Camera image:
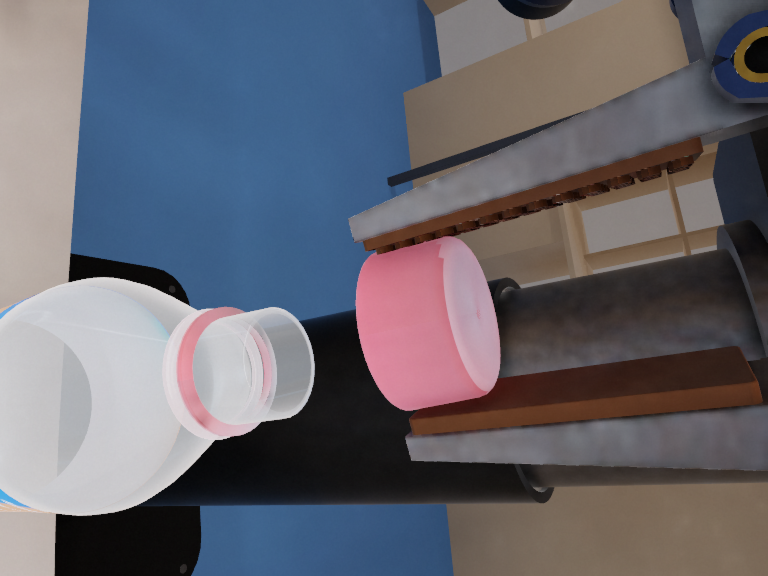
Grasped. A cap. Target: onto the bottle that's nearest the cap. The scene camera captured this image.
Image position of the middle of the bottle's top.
x=280, y=361
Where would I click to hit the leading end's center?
x=395, y=329
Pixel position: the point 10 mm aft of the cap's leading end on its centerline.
x=442, y=319
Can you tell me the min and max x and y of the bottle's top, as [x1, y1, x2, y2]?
[240, 306, 314, 418]
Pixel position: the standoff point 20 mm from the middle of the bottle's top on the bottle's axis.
x=352, y=349
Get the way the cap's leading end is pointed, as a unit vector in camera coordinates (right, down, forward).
[-0.88, 0.22, 0.42]
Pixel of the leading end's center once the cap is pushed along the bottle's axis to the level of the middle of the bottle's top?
x=268, y=353
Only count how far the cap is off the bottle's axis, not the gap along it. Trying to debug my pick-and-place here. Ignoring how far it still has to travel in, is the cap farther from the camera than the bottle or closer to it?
Closer
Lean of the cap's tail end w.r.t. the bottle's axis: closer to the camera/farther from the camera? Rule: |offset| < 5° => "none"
none
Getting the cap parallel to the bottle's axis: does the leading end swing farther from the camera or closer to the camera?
Farther
